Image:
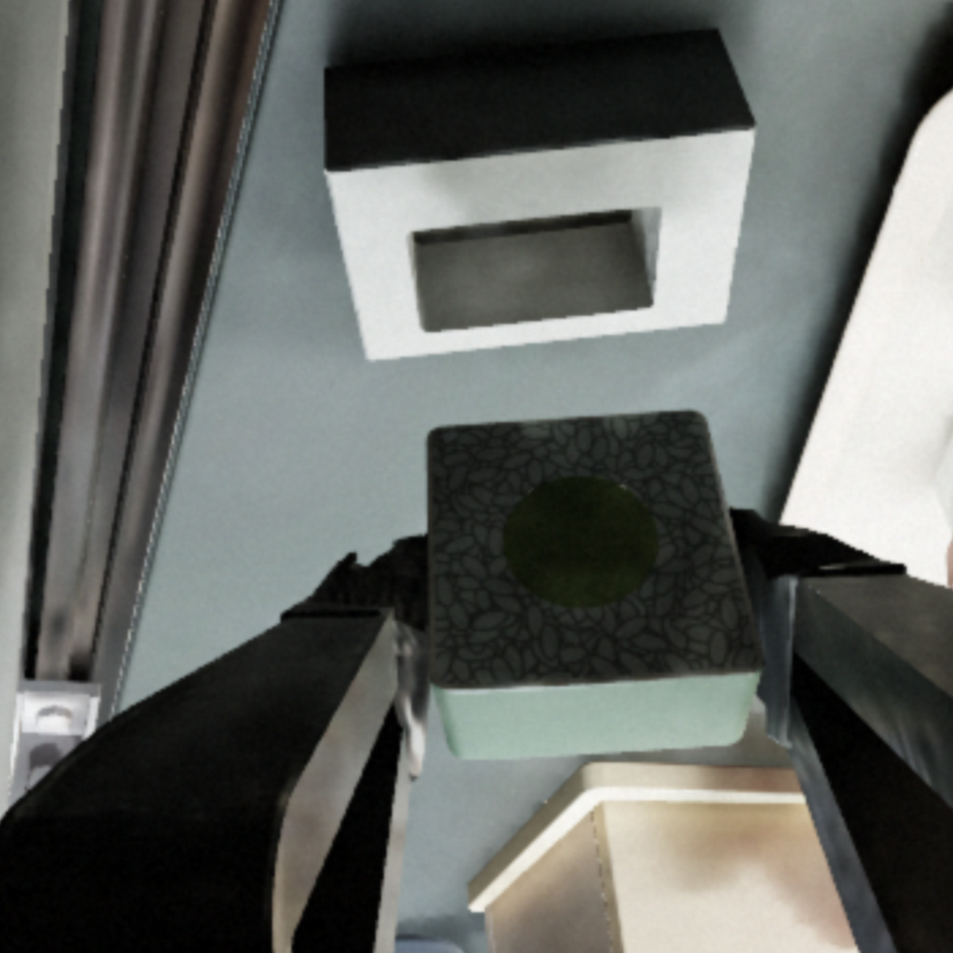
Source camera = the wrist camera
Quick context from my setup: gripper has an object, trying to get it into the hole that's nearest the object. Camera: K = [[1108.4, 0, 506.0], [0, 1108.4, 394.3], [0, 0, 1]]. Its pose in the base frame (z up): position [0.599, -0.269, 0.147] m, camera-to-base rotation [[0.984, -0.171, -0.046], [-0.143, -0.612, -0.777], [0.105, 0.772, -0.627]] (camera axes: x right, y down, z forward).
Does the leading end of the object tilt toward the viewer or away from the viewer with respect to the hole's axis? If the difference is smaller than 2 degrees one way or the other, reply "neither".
neither

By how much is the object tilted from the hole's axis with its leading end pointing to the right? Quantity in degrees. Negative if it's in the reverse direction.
4

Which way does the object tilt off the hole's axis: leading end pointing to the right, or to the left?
Right

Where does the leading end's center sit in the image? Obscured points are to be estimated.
[566, 459]

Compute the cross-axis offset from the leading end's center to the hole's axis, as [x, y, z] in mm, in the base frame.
[0.3, 2.5, 0.0]

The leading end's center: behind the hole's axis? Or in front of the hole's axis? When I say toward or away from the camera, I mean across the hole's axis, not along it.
Behind

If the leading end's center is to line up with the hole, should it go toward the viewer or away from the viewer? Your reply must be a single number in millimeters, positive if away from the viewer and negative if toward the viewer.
-2.5

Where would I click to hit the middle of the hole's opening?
[535, 272]

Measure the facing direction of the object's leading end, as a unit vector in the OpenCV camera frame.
[-0.04, -0.79, 0.62]

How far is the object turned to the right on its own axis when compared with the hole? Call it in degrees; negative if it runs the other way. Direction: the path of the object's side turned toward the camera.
-1

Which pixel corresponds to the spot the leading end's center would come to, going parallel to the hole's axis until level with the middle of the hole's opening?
[536, 283]

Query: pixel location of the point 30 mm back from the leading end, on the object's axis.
[585, 662]

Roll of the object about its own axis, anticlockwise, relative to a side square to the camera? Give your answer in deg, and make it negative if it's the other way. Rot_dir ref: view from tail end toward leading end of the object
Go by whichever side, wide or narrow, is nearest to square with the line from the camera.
-2

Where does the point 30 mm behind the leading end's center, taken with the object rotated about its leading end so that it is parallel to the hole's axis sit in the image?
[600, 659]

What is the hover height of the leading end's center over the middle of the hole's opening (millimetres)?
34.1 mm

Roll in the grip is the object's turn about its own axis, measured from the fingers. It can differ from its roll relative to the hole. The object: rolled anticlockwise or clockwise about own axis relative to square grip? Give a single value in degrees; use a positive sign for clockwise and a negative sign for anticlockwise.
-1

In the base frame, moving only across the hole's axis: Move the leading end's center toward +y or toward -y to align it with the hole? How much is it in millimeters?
+y, 2.5 mm

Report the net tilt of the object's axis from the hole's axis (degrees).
4 degrees
